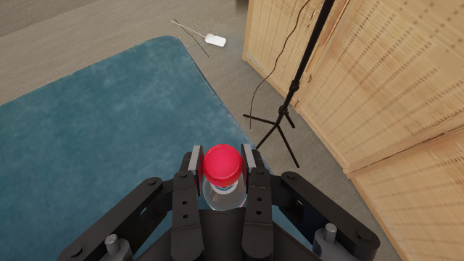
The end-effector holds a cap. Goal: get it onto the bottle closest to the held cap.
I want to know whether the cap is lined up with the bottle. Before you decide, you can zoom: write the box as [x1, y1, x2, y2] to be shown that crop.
[170, 110, 270, 210]
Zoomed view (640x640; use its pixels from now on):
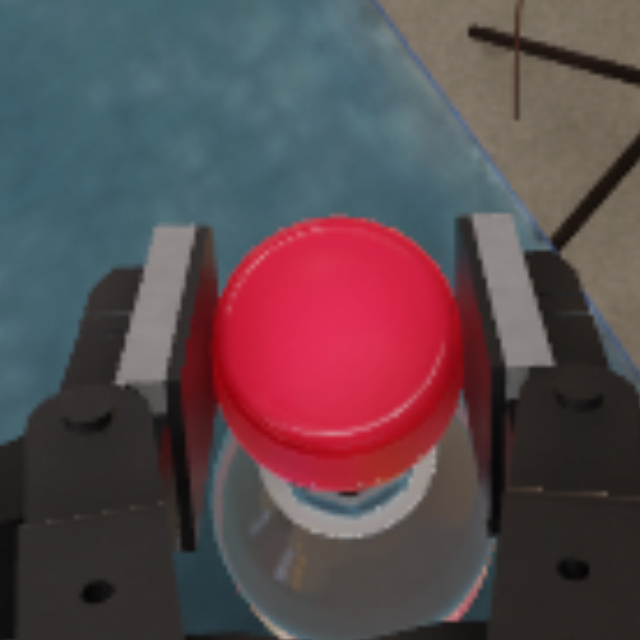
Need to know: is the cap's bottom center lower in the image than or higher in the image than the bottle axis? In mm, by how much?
Lower, 4 mm
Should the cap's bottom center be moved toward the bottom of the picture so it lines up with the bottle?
No
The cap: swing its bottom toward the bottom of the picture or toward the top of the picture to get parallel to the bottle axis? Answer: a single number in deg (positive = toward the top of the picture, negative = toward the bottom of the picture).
2
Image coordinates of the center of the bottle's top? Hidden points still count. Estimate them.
(343, 425)
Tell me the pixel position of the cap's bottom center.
(339, 367)
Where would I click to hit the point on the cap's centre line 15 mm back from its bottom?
(336, 333)
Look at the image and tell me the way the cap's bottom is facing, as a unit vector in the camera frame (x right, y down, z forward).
[-0.02, 0.42, 0.91]
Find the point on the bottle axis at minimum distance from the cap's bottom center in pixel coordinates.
(329, 340)
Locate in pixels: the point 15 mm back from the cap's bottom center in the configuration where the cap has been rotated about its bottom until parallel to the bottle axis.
(334, 337)
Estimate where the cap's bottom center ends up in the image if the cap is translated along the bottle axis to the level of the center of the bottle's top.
(351, 446)
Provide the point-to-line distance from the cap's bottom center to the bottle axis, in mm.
4 mm
